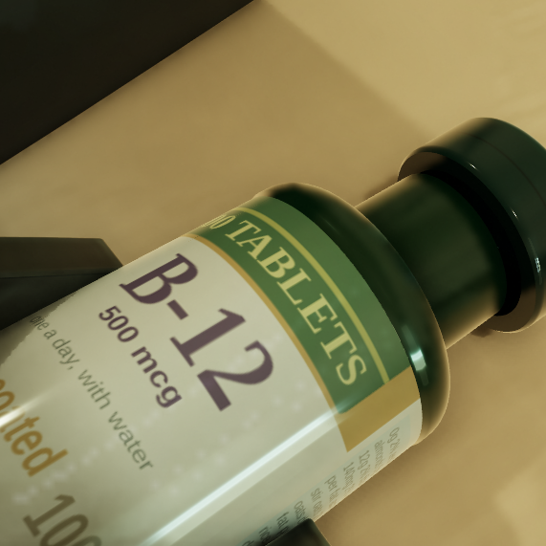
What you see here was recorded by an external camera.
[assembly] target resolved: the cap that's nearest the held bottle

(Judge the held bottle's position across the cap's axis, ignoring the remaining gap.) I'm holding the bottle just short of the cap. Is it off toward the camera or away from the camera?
It's off away from the camera.

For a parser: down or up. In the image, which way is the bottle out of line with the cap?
up

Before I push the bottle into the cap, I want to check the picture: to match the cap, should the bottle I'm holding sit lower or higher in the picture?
lower
